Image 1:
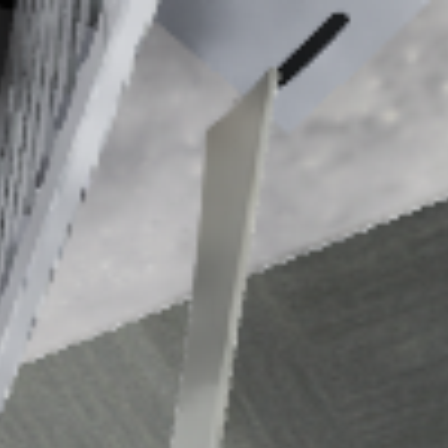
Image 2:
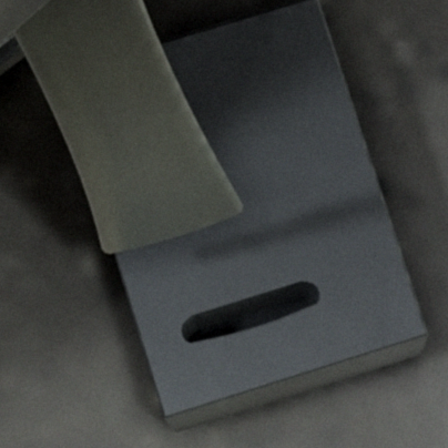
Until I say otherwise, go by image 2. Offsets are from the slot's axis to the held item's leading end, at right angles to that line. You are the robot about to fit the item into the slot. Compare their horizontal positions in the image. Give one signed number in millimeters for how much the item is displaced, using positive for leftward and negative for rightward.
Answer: +7.2 mm
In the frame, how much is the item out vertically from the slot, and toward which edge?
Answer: 6.1 mm, toward the top edge
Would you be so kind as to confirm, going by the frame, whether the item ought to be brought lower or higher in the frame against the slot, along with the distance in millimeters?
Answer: Lower, 6.1 mm
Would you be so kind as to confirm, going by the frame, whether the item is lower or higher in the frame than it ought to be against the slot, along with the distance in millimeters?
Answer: Higher, 6.1 mm
